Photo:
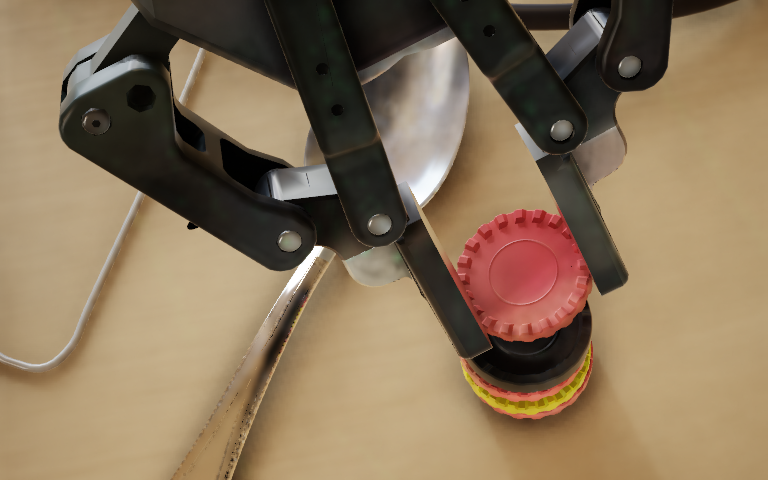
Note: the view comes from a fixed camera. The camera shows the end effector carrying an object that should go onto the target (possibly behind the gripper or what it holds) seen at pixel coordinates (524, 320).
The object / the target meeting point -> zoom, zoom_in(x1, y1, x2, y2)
zoom_in(340, 130, 680, 470)
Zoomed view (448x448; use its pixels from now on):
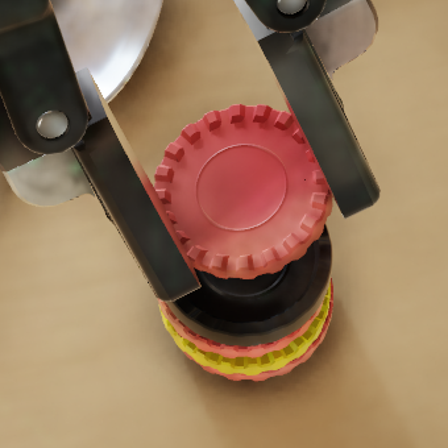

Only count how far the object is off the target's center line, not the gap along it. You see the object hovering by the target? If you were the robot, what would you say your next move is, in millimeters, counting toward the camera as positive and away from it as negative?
+8 mm

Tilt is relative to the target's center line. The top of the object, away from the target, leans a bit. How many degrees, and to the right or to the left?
12° to the left
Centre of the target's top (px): (243, 251)
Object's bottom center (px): (245, 196)
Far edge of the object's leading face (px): (246, 114)
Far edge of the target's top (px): (244, 169)
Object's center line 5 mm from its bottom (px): (239, 185)
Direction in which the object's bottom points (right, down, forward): [0.29, 0.40, 0.87]
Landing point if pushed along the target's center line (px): (245, 211)
